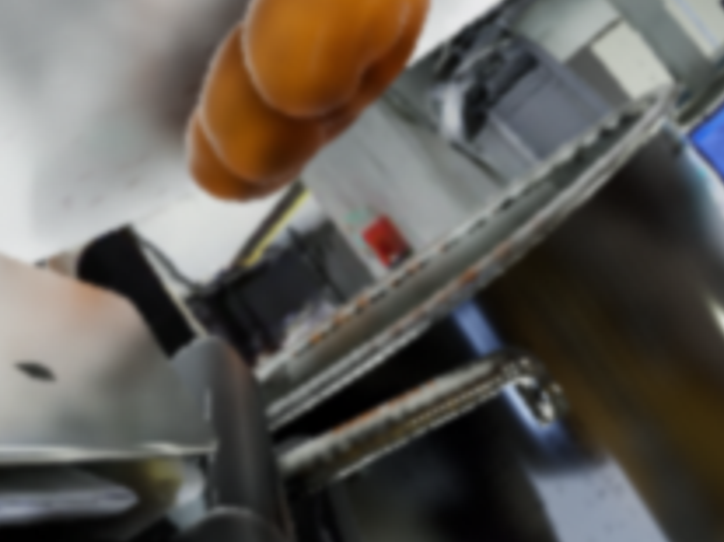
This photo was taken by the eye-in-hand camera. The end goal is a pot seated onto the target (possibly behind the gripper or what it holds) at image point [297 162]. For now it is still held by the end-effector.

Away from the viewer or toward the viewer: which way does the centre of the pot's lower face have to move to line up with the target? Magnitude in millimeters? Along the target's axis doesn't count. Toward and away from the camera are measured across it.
Unclear from this view: probably between 15.0 mm toward and 0.0 mm. I'd look again from closer, or from another side.
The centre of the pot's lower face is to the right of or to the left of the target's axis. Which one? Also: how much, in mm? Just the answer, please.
Left, 1.6 mm
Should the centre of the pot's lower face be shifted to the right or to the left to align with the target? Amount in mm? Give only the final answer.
Right, 1.6 mm
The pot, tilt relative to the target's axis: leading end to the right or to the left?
Right
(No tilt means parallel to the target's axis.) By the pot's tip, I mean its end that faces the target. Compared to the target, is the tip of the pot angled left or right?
Right.
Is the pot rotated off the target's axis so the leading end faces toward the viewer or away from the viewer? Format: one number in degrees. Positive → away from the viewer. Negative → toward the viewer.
-4
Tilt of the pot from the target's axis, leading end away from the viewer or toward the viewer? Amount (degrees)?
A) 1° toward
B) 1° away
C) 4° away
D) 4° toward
D
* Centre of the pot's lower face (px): (386, 291)
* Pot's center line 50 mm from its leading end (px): (530, 495)
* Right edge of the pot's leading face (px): (649, 88)
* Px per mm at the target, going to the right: 5.5
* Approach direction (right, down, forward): [-0.58, -0.76, 0.28]
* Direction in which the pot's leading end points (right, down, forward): [-0.57, -0.80, 0.22]
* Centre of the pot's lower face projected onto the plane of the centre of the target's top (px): (296, 175)
